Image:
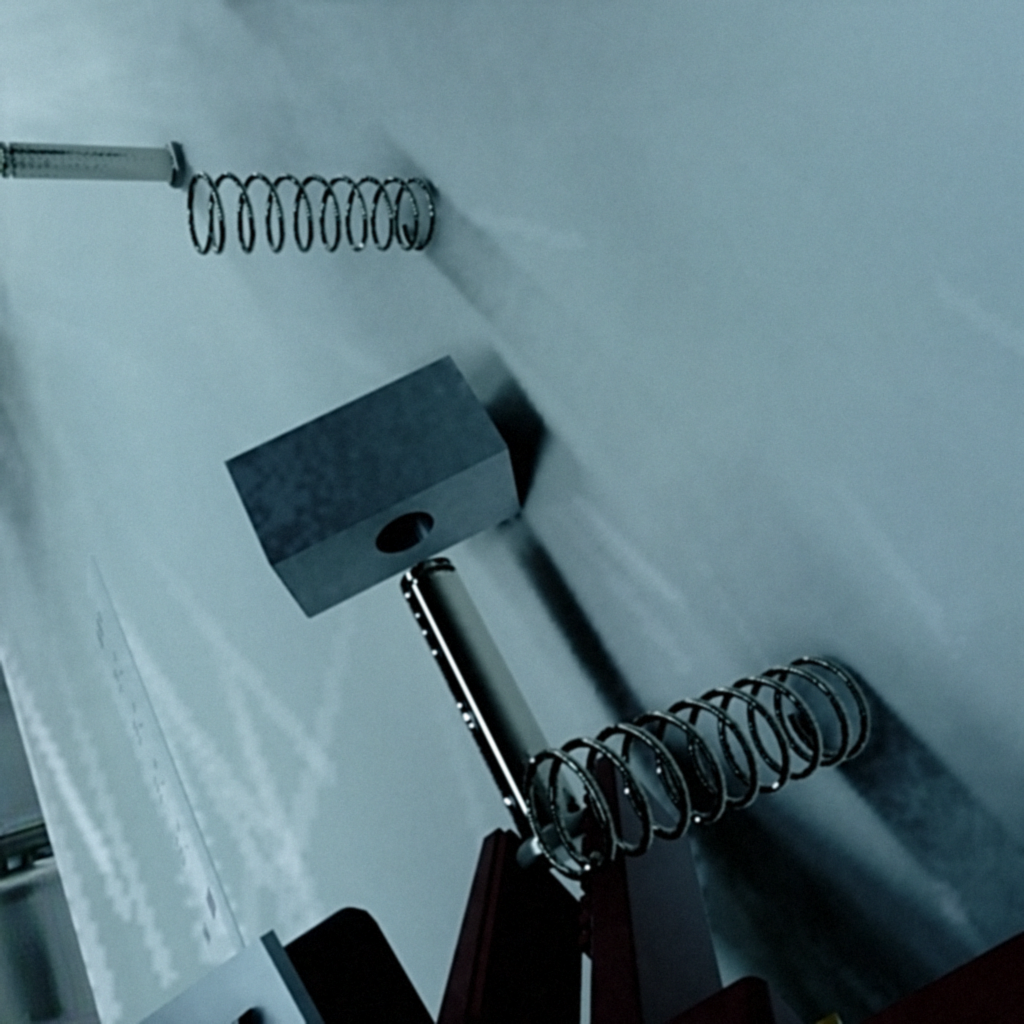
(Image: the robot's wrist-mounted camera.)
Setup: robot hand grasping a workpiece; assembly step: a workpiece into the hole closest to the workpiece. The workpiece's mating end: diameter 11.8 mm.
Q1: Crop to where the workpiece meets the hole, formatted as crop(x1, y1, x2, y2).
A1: crop(220, 440, 540, 760)
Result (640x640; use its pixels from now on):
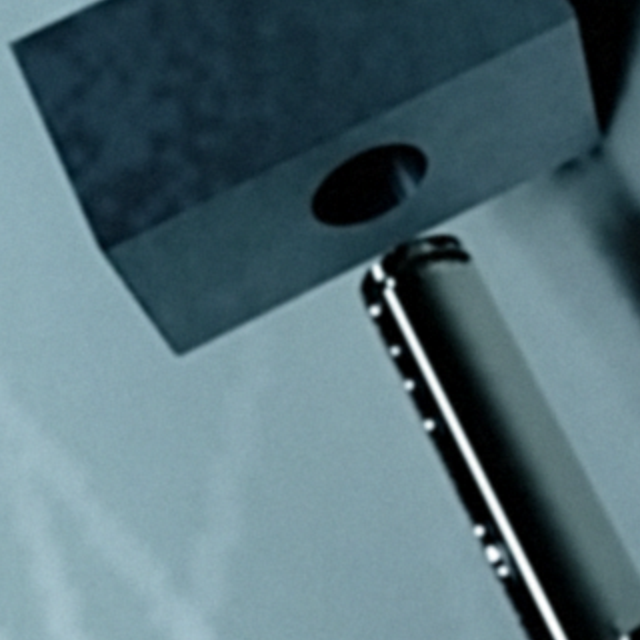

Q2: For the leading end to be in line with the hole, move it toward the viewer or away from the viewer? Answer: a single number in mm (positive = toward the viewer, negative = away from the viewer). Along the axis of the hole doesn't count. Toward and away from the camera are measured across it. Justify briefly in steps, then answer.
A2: Leading end at x=412, y=268, hole at x=370, y=185
Gap along the axis ≈ 7.5 mm
Pushed straight in, it lands at x=381, y=211
Its miss has a component of 27.7 px away from the viewer
Scale that way ≈ 5.07 px/mm
Offset = 27.7 / 5.07 = 5.5 mm
So: 5.5

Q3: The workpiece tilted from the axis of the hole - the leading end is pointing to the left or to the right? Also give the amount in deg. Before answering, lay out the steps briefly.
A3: Leading end at x=412, y=268
30 mm back along its center line: x=542, y=526
If it were straight, that would be at x=548, y=523
The difference has a component of 6.2 px to the left
At about 10.97 px/mm, that's 6.2 / 10.97 = 0.6 mm
Its tail end leans asin(0.6 / 30) = 1° that way, so its leading end points to the right
So: right, 1°
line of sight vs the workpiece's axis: 62°
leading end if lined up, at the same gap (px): x=401, y=244
